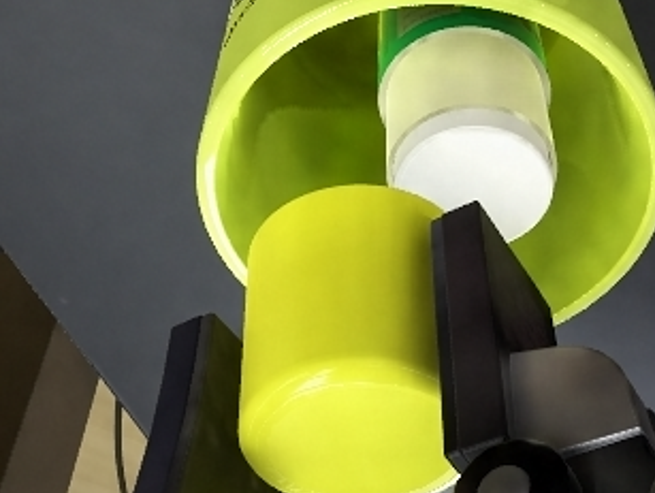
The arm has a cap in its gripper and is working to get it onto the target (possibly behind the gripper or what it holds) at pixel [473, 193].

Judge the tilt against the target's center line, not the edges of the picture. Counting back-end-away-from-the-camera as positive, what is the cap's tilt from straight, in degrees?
5.1 degrees
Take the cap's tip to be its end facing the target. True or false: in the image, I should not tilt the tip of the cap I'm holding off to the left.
True
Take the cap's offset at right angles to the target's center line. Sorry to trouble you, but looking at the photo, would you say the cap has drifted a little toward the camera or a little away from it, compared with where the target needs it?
toward
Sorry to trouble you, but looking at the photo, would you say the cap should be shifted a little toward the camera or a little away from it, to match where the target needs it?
away
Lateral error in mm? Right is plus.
-17.3 mm
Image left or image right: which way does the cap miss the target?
Image left
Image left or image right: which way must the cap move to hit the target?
Image right
